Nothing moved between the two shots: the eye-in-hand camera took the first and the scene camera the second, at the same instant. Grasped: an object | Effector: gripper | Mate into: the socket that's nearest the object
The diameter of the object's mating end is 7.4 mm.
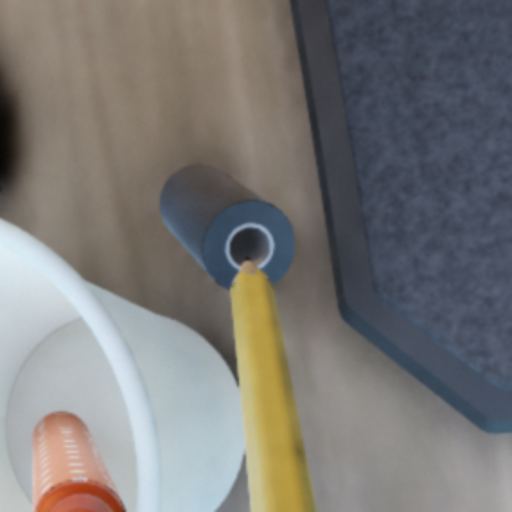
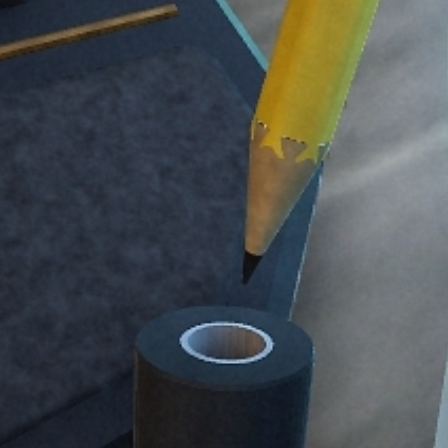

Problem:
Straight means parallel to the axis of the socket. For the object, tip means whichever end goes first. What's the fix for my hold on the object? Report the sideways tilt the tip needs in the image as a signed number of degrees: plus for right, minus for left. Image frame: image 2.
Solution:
11.5°

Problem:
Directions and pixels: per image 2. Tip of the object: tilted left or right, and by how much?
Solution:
Left by 11.5°

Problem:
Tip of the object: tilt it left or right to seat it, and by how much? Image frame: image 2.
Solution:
Right by 11.5°

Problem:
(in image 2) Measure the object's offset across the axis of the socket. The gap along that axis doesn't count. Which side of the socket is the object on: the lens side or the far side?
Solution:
the lens side

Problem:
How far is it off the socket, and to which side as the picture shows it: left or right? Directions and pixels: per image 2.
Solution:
1.3 mm to the right

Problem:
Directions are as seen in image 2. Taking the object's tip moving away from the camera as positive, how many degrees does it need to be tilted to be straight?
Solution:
-6.2°
